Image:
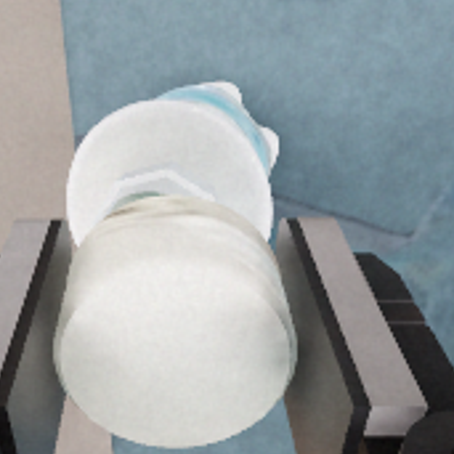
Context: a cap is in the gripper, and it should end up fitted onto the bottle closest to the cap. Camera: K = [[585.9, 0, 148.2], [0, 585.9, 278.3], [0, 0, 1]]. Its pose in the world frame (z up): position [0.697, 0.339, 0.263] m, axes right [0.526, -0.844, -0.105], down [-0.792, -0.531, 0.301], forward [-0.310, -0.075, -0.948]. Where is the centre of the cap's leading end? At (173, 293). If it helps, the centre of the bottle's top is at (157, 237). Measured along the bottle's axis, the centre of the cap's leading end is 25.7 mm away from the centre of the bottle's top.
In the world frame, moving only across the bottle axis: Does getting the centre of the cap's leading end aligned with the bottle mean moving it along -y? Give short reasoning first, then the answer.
Move right ≈ -4.8 mm, along [0.53, -0.85, 0.00]
Move down in the image ≈ -2.2 mm, along [-0.85, -0.53, 0.00]
y: -4.8 × -0.85 + -2.2 × -0.53 = 5.2 mm
=> No

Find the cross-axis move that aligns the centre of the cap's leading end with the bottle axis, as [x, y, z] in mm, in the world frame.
[-0.6, 5.3, 0.0]

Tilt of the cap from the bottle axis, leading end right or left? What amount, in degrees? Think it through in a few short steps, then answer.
Leading end at (173, 293)
10 mm back along its center line: (173, 332)
If it were straight, that would be at (168, 317)
The difference has a component of 5.4 px right
At about 7.44 px/mm, that's 5.4 / 7.44 = 0.7 mm
Its rear end leans asin(0.7 / 10) = 4° that way, so its leading end points left
=> Left, 4°

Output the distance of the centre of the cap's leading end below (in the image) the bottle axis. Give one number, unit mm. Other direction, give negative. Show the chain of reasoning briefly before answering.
Leading end at (173, 293), bottle at (157, 237)
Gap along the axis ≈ 25.7 mm
Pushed straight on, it lands at (182, 249)
Its miss has a component of 11.4 px down in the image
Scale that way ≈ 5.08 px/mm
Offset = 11.4 / 5.08 = 2.2 mm
=> 2.2

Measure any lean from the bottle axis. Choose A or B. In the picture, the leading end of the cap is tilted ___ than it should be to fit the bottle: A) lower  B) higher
B

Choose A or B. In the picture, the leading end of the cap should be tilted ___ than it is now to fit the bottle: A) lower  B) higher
A

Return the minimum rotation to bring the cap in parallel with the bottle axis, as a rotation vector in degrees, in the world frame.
[-11, 9, 0]

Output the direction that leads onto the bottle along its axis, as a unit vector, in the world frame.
[0.00, 0.00, -1.00]

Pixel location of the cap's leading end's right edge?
(279, 292)

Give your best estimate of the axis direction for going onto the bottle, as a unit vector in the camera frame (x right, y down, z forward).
[0.11, -0.30, 0.95]
